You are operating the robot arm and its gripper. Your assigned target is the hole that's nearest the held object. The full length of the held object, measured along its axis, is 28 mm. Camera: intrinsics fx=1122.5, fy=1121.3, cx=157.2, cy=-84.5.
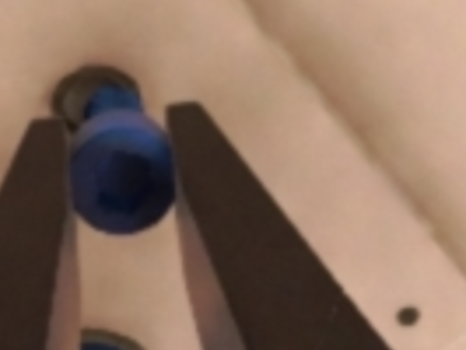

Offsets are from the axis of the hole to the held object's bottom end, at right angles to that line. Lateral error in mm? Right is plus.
2.3 mm
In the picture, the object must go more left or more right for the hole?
More left
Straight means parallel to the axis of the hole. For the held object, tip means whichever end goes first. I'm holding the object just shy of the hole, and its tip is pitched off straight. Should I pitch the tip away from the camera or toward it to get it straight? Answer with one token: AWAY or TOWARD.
TOWARD
